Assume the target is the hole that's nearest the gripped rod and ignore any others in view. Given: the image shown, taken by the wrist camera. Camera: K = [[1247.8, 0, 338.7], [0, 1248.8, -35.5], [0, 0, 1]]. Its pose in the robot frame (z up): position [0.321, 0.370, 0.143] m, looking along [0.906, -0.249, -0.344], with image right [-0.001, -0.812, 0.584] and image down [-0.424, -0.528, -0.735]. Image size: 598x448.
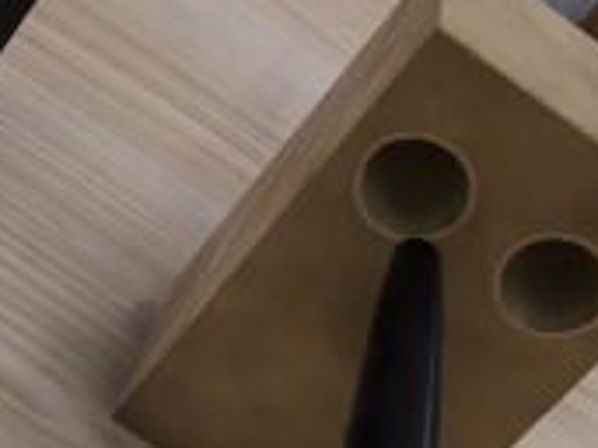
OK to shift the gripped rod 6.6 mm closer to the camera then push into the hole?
Yes. It's already straight, so go ahead.

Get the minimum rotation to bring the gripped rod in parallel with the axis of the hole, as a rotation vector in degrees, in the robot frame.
[0, 0, 0]

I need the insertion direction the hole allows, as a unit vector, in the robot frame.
[0.99, -0.17, 0.00]

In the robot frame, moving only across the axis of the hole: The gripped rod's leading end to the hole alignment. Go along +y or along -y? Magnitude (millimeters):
+y, 4.7 mm

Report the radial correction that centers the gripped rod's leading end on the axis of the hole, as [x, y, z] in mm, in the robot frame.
[0.8, 4.7, 4.9]

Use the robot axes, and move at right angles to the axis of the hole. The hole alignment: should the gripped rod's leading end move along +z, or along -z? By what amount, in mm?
+z, 4.9 mm

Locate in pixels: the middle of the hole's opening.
(414, 188)

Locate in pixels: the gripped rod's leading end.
(416, 254)

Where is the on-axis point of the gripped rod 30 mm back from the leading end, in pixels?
(397, 393)

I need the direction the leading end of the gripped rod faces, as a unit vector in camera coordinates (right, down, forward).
[0.13, -0.33, 0.94]

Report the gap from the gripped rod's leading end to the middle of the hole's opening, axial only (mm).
6.3 mm

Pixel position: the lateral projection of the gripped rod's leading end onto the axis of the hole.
(410, 211)

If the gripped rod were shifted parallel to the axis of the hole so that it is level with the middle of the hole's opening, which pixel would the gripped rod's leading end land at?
(419, 230)

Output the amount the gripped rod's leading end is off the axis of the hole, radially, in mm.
6.8 mm

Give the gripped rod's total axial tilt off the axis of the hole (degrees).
0°
